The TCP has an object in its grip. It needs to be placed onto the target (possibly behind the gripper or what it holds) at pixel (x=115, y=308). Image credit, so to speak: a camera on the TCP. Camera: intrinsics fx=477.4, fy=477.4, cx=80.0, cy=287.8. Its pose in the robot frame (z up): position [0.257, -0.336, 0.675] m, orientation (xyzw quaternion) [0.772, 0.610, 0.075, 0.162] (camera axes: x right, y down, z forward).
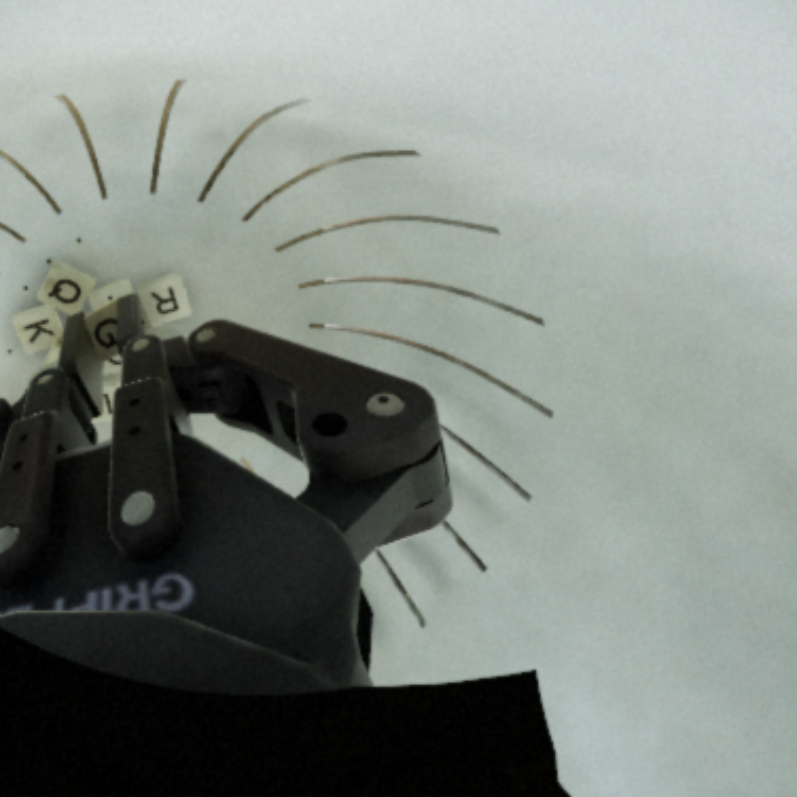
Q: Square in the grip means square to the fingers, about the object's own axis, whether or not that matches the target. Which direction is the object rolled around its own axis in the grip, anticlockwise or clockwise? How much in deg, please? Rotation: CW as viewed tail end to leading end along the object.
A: 10° anticlockwise
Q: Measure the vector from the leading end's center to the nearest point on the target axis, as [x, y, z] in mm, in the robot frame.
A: [0.4, 1.5, 0.0]
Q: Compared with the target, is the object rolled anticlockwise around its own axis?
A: yes
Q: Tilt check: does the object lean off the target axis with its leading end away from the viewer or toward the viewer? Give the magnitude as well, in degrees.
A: Unclear from this view: somewhere between 6° toward and 24° away. I'd look again from closer, or from another side.
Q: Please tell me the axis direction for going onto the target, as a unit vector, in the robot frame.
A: [0.00, 0.00, -1.00]
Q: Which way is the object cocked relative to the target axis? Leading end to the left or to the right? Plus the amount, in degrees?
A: Can't tell exactly from this view: somewhere between 20° left and 9° right. I'd look again from closer, or from another side.
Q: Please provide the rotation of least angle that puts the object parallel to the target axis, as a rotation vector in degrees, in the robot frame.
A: [-1, 8, 0]
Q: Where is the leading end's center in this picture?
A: (110, 328)
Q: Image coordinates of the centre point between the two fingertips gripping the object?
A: (109, 326)
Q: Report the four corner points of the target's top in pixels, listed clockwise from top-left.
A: (85, 296), (127, 280), (144, 320), (103, 334)
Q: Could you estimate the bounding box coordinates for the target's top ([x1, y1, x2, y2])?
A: [85, 280, 144, 334]
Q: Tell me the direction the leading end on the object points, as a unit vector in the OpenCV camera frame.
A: [0.13, -0.22, 0.97]
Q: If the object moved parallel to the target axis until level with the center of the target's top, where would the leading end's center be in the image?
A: (111, 308)
